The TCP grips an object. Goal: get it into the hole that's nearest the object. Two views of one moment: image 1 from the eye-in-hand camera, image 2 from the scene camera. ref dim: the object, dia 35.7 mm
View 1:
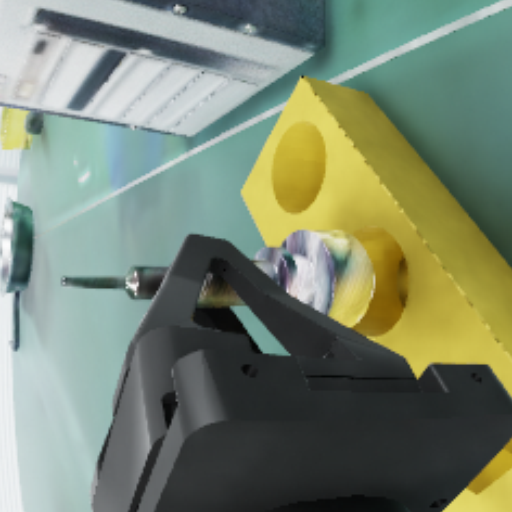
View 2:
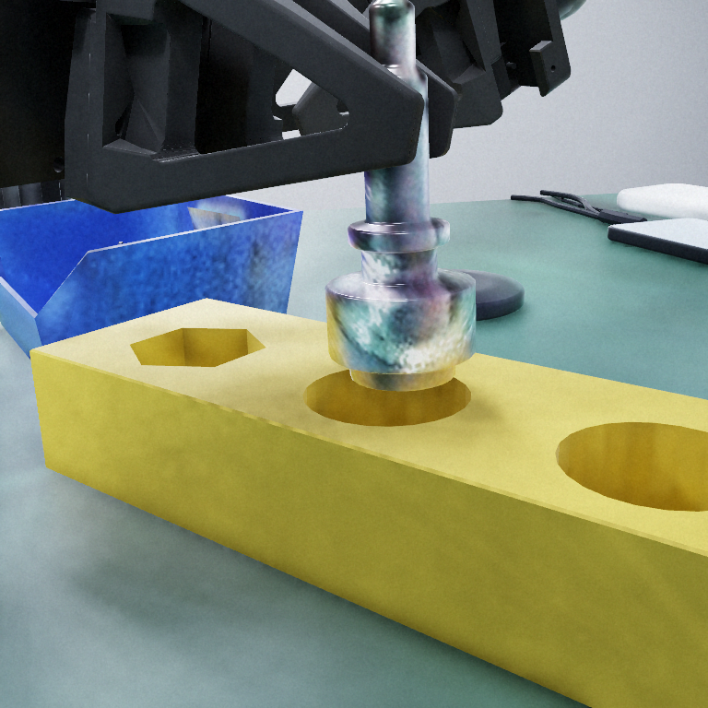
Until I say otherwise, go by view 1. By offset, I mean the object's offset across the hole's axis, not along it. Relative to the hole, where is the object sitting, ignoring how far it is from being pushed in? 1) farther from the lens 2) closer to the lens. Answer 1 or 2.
1
